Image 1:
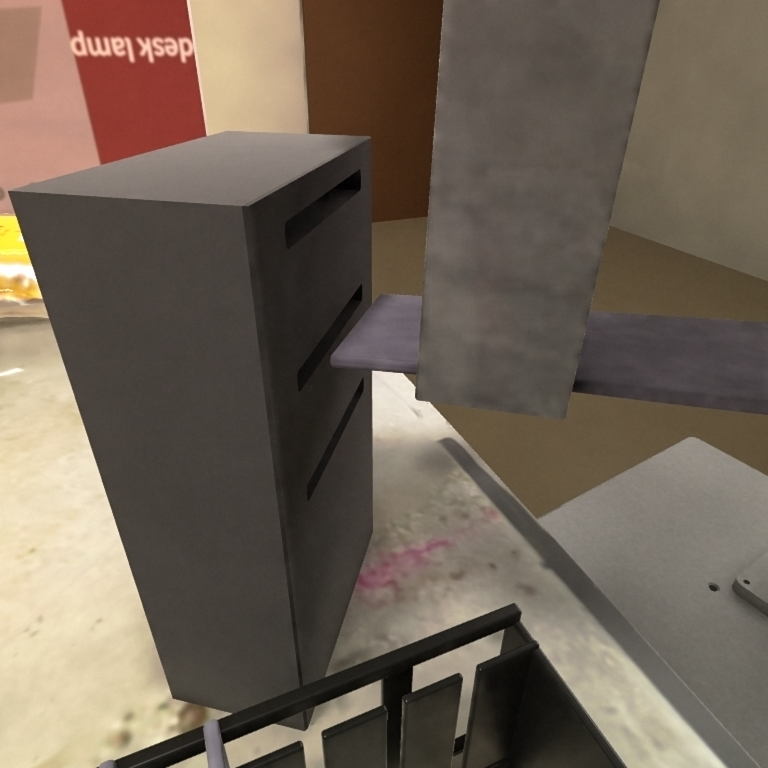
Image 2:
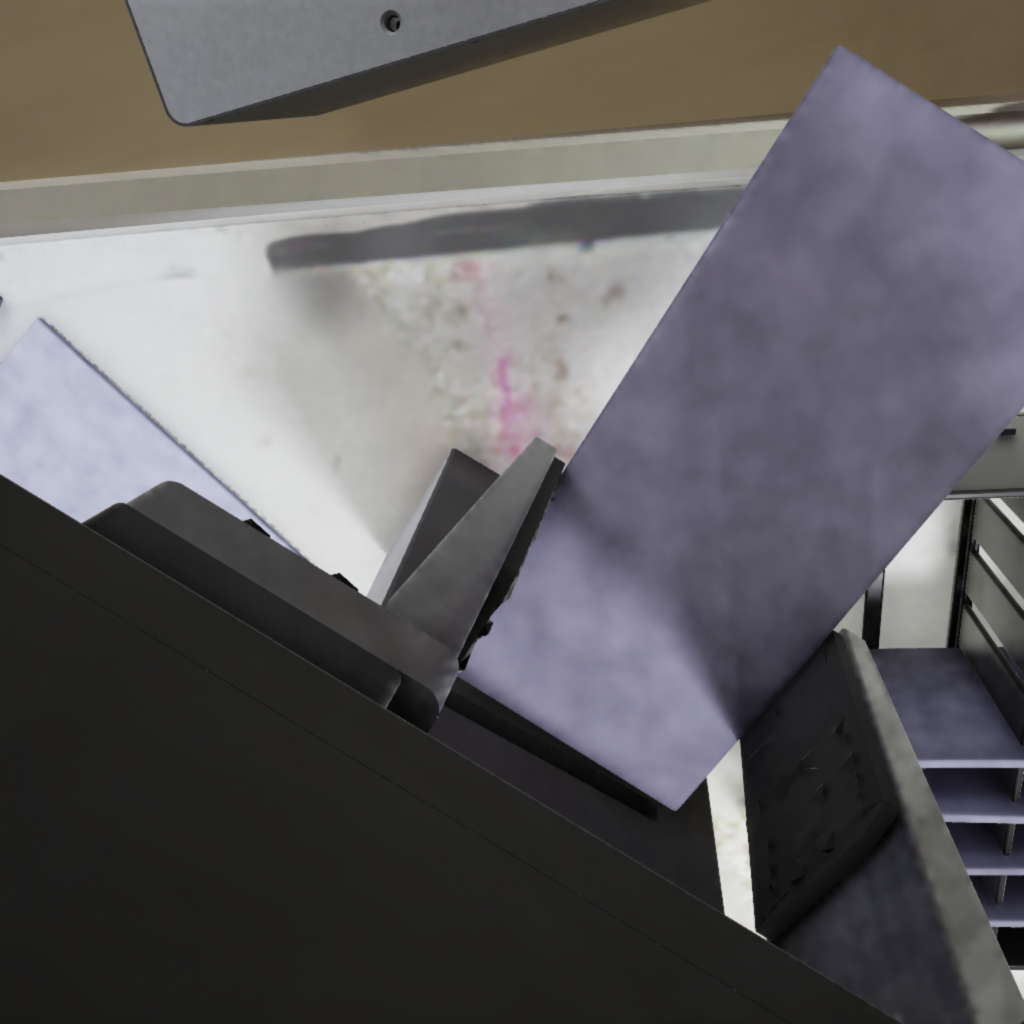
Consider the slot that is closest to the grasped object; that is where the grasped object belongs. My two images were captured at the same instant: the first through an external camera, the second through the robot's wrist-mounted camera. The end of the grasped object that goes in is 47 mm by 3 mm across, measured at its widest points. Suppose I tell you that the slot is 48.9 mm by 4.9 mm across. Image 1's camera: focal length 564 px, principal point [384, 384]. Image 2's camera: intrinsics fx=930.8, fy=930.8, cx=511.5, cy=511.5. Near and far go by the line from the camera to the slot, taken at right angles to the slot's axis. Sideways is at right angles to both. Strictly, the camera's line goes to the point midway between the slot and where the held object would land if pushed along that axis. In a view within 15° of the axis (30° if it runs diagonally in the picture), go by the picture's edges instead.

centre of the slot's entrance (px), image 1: [335, 330]
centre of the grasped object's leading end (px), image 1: [358, 324]
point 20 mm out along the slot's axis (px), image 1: [421, 339]
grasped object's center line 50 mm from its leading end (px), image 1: [590, 345]
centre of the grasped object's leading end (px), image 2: [558, 736]
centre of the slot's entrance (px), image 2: [540, 748]
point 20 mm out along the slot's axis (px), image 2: [603, 669]
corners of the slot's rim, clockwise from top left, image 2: [421, 673], [656, 804], [658, 823], [415, 689]
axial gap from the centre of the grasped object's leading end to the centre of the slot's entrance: 5.6 mm
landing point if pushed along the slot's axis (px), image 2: [541, 758]
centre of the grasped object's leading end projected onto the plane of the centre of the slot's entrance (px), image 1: [334, 321]
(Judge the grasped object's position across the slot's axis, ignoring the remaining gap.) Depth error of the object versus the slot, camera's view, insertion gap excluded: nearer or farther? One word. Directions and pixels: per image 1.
nearer
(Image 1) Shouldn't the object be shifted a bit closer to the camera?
No
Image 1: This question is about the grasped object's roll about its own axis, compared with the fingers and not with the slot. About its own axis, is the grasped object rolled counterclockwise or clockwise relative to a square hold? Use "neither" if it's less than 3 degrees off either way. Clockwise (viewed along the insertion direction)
neither
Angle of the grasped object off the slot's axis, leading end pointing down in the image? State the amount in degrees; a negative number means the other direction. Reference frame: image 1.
0.6
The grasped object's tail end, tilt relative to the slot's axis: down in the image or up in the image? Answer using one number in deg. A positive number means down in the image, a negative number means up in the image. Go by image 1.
-0.6
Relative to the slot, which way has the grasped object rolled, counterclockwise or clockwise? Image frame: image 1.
clockwise
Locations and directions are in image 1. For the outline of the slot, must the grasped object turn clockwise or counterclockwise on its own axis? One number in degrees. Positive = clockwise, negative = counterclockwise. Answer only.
-7.2
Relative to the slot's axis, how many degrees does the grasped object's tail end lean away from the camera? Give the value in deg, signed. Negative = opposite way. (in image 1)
1.6
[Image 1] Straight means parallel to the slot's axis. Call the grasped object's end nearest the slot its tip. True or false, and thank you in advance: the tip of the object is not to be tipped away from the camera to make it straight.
False
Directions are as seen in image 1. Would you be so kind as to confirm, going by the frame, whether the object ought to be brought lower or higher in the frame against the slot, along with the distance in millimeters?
Lower, 1.9 mm
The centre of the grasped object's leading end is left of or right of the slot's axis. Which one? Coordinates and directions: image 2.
right
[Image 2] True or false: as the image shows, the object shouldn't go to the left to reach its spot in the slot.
False
